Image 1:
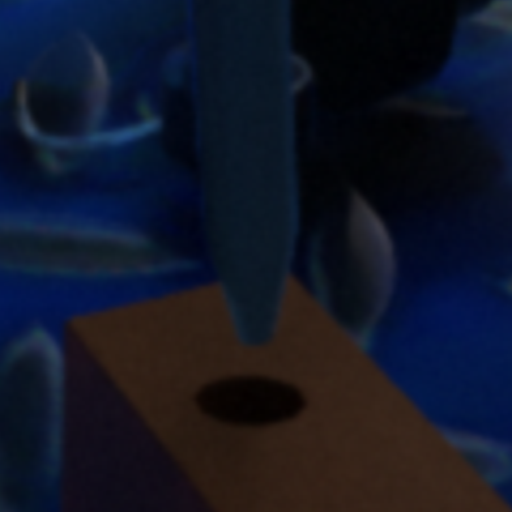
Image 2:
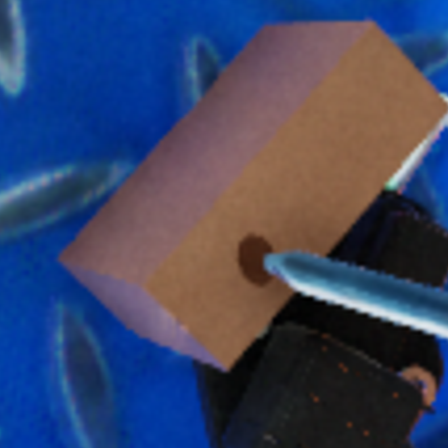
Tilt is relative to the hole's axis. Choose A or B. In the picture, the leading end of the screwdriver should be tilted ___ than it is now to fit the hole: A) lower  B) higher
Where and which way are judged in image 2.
A

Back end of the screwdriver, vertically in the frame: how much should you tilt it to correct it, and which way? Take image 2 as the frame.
2.7°, up

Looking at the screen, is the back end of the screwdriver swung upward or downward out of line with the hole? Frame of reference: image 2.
downward

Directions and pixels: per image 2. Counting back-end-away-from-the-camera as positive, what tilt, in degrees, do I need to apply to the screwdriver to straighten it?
-6.7 degrees

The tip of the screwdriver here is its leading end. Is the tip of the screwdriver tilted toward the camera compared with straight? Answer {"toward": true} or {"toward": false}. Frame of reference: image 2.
{"toward": true}

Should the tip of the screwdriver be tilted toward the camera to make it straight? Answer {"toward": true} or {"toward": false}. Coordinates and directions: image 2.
{"toward": false}
